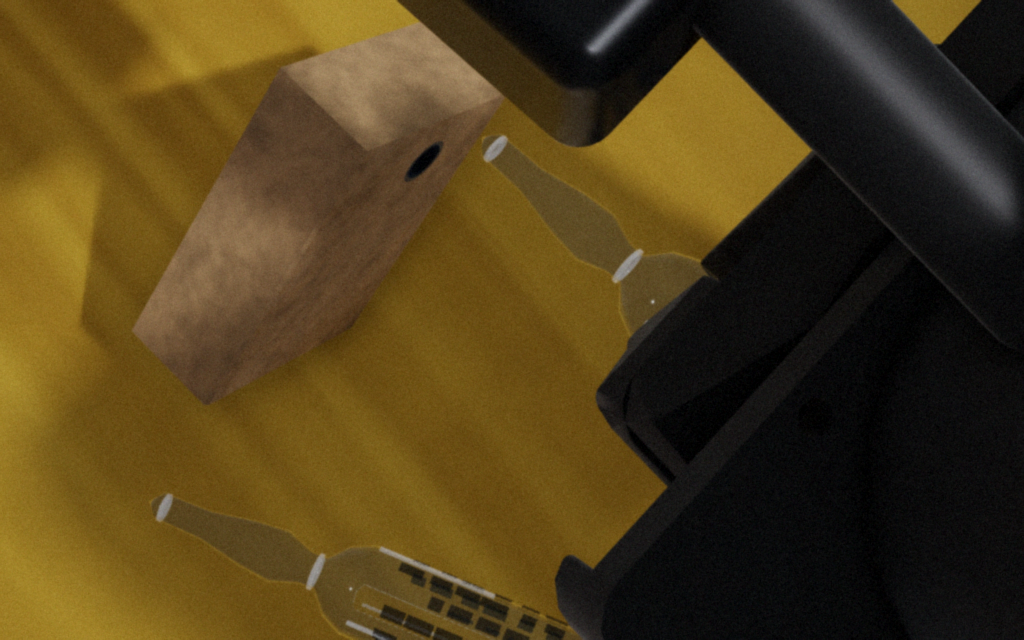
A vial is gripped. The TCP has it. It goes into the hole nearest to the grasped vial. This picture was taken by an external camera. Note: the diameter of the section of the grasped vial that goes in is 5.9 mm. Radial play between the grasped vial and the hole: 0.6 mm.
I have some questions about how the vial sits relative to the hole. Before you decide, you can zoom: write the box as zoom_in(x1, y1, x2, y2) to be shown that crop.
zoom_in(380, 10, 690, 320)
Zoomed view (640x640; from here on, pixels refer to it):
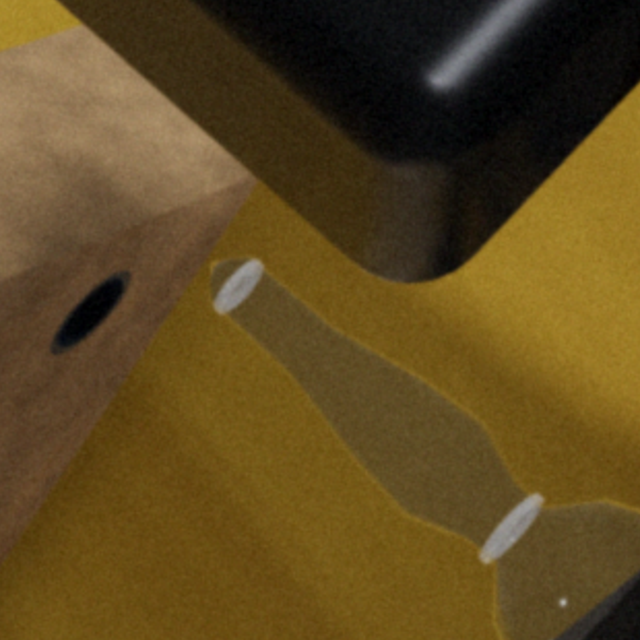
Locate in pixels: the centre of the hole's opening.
(90, 312)
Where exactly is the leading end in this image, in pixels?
(211, 262)
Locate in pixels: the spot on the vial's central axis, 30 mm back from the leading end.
(492, 511)
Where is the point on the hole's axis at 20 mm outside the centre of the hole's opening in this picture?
(269, 484)
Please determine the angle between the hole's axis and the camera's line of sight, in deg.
74°
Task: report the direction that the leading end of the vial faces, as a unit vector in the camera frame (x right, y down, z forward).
[-0.73, -0.66, 0.19]
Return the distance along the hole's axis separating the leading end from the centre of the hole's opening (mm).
4.2 mm
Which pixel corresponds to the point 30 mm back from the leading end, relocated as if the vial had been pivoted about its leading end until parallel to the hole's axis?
(484, 520)
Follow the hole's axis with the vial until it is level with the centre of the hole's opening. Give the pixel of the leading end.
(174, 227)
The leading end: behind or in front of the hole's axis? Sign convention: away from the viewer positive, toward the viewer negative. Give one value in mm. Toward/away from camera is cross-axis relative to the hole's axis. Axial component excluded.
0.4
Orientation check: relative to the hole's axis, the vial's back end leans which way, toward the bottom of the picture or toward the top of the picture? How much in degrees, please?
Up, 2°
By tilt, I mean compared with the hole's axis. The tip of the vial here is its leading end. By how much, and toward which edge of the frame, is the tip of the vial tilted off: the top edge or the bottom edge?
2° toward the bottom edge
